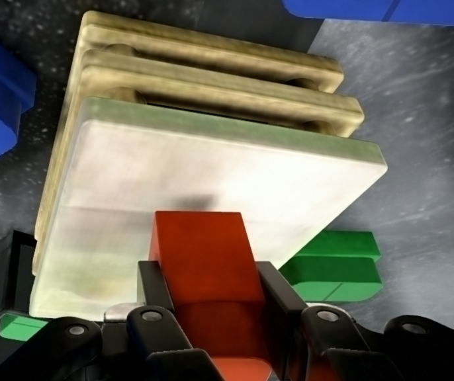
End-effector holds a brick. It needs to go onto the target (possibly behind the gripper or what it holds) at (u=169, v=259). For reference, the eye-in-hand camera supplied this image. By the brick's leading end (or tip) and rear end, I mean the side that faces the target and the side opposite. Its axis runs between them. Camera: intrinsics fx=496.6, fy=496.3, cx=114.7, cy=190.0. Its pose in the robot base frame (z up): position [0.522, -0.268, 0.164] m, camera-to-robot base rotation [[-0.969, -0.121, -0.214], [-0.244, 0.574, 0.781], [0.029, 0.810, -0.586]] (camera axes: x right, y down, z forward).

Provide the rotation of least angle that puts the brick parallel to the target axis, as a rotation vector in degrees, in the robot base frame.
[-11, -3, 0]
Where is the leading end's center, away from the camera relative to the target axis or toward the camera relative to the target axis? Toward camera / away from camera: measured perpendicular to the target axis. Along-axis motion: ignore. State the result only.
away
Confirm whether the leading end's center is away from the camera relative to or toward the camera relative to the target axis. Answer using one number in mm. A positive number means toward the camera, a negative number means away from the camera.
-7.9
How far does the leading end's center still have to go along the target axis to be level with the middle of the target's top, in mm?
21.7 mm
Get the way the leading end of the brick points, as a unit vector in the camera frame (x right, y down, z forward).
[-0.02, -0.68, 0.73]
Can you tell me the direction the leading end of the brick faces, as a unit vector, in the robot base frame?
[-0.05, 0.19, -0.98]
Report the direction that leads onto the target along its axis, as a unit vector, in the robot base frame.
[0.00, 0.00, -1.00]
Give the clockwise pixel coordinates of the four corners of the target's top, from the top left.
(82, 119), (394, 167), (213, 329), (26, 317)
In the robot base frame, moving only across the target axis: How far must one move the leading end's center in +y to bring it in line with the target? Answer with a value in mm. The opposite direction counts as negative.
-7.2
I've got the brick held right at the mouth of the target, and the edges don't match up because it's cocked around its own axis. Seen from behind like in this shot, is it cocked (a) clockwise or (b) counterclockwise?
b
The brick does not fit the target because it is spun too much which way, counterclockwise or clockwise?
counterclockwise
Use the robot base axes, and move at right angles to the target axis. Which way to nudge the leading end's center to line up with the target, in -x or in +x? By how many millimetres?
+x, 3.4 mm
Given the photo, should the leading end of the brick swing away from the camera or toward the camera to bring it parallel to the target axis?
toward
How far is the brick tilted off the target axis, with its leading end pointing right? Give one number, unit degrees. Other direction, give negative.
-1
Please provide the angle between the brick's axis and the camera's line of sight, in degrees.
57°
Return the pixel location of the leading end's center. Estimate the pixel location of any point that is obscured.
(175, 311)
